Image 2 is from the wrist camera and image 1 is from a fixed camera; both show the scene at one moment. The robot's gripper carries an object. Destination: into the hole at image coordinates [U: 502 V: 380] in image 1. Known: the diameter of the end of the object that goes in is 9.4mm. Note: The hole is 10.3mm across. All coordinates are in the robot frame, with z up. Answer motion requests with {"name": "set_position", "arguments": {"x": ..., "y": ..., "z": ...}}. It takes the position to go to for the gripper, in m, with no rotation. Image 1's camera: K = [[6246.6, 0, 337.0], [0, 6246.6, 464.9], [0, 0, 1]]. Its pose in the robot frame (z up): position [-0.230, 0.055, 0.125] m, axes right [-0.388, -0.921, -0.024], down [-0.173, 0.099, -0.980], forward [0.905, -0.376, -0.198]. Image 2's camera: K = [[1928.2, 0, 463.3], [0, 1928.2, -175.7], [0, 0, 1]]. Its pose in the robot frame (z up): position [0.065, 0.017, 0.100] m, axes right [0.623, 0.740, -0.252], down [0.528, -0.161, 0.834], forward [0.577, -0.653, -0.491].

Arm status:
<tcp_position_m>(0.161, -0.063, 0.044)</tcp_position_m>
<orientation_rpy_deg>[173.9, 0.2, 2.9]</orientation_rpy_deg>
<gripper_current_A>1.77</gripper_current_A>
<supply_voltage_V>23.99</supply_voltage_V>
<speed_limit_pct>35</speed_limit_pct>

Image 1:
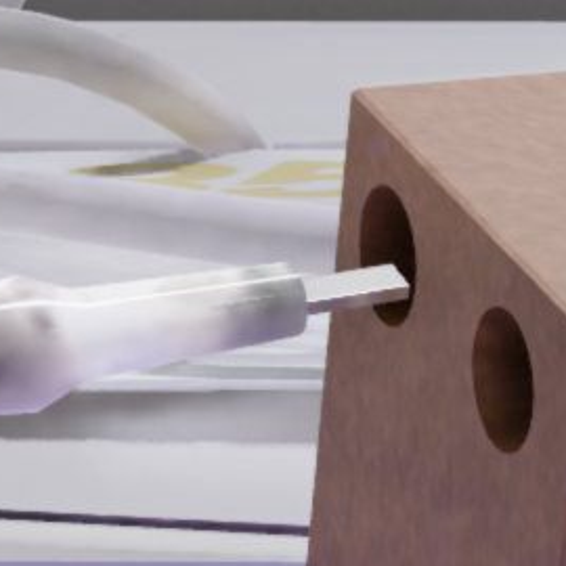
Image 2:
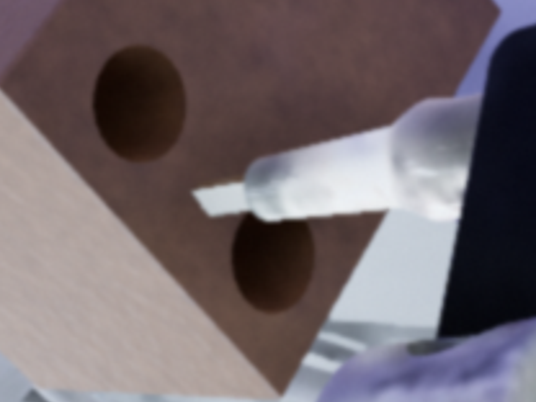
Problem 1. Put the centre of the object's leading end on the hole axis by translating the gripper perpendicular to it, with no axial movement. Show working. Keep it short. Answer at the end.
Now at (0.161, -0.063, 0.044)
Move by (-0.006, 0.000, -0.006)
x: 0.161 - 0.006 = 0.155
y: -0.063 + 0.000 = -0.063
z: 0.044 - 0.006 = 0.038
Final answer: {"name": "set_position", "arguments": {"x": 0.155, "y": -0.063, "z": 0.038}}
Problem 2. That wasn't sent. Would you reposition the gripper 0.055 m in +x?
{"name": "set_position", "arguments": {"x": 0.216, "y": -0.063, "z": 0.044}}
